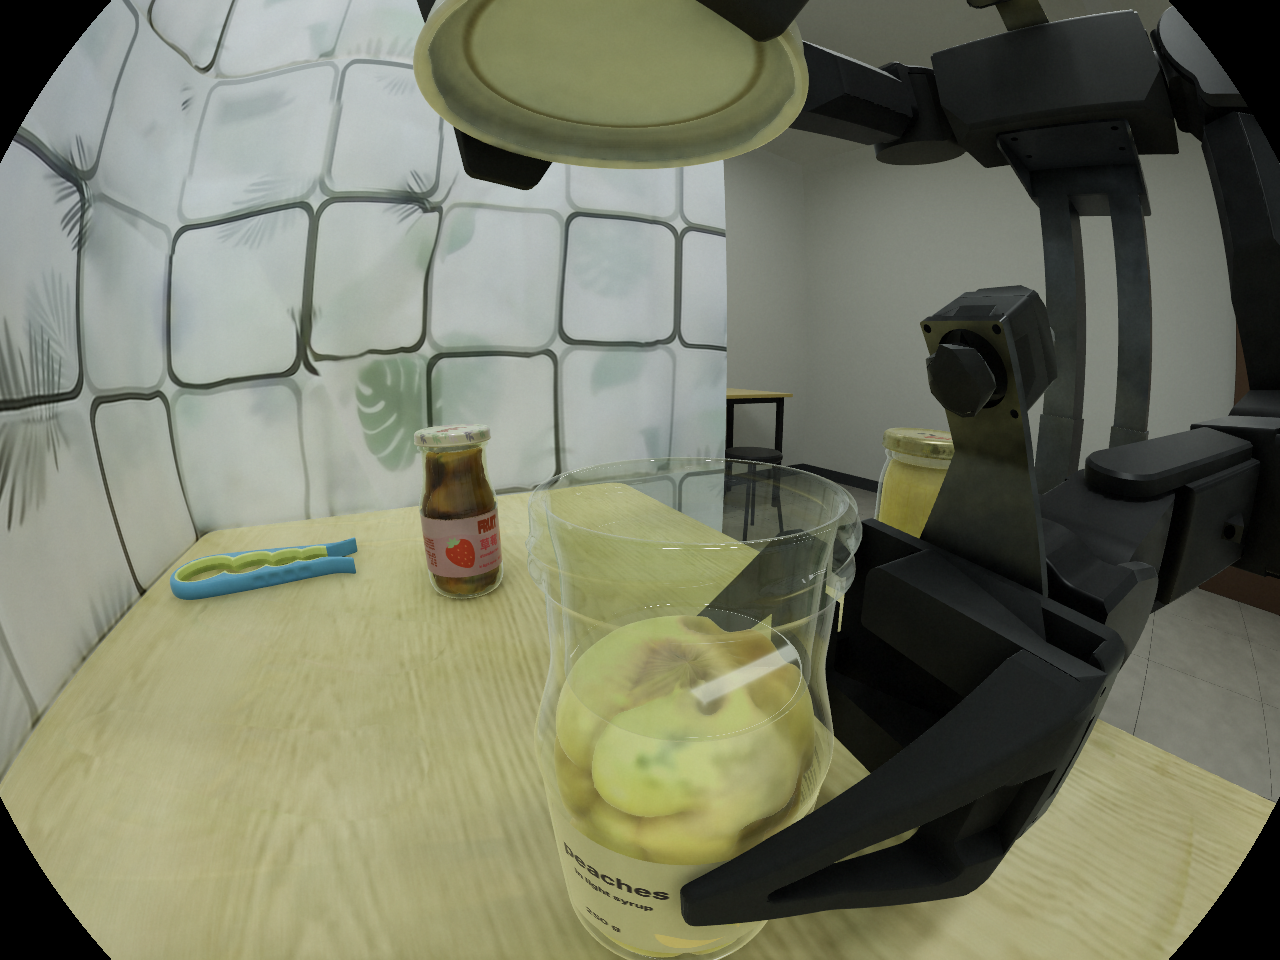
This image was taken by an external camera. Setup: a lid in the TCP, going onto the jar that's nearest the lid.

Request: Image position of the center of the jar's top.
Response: [693, 486]

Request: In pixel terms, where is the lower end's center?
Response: [607, 93]

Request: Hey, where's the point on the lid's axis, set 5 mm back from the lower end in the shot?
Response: [610, 70]

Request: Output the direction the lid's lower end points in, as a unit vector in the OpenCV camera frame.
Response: [-0.07, 0.98, 0.18]

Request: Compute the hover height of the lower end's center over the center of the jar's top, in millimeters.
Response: 63

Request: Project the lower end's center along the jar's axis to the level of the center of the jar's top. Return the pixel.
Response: [609, 499]

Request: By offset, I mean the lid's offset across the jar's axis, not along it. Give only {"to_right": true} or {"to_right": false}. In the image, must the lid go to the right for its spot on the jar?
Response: {"to_right": true}

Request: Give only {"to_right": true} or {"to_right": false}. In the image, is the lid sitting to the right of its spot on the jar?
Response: {"to_right": false}

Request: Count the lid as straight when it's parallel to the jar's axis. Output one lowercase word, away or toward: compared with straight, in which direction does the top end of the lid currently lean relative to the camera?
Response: away

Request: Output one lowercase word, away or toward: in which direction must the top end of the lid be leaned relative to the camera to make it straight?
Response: toward

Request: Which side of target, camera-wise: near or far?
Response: Near.
